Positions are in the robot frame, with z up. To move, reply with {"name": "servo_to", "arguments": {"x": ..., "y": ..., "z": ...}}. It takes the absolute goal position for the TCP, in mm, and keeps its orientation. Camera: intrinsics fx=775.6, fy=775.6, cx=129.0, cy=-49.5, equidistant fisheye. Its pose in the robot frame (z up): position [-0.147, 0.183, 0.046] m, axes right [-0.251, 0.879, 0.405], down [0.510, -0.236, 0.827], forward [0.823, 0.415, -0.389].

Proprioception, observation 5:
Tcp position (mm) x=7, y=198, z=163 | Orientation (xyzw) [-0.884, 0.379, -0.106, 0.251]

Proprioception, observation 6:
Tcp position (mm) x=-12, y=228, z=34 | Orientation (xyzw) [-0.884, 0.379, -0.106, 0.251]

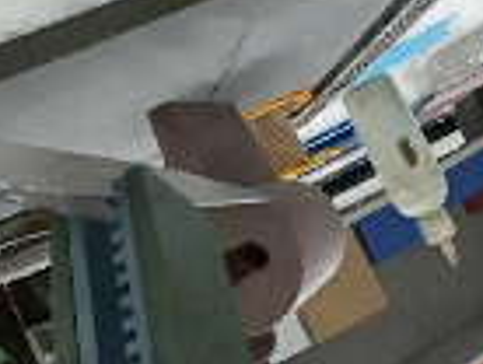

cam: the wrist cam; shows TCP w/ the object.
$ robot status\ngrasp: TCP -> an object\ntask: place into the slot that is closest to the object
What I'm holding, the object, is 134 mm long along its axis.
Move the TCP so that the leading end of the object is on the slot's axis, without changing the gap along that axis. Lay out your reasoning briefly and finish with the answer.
Now at x=-12, y=228, z=34
Move by x=8, y=-8, z=11
x: -12 + 8 = -4
y: 228 - 8 = 220
z: 34 + 11 = 45
Answer: {"name": "servo_to", "arguments": {"x": -4, "y": 220, "z": 45}}

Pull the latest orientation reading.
[-0.884, 0.379, -0.106, 0.251]

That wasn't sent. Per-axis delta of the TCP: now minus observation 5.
x=-19, y=30, z=-129
